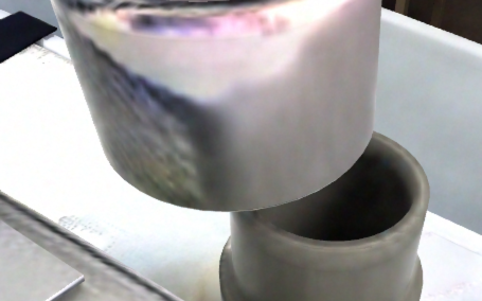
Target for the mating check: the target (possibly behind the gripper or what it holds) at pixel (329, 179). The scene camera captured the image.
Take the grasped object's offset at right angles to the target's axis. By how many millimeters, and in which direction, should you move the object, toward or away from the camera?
3.4 mm away from the camera

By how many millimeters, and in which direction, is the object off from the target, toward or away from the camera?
3.4 mm toward the camera

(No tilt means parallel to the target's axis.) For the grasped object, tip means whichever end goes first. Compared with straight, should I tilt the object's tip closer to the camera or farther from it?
Closer to the camera.

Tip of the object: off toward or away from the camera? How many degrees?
Away, 3°

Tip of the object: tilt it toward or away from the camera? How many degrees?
Toward, 3°

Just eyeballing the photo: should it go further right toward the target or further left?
It should go further right.

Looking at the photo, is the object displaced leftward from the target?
Yes

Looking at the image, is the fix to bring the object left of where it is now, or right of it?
The fix is to bring it right.

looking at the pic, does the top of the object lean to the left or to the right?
left

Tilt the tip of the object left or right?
Left
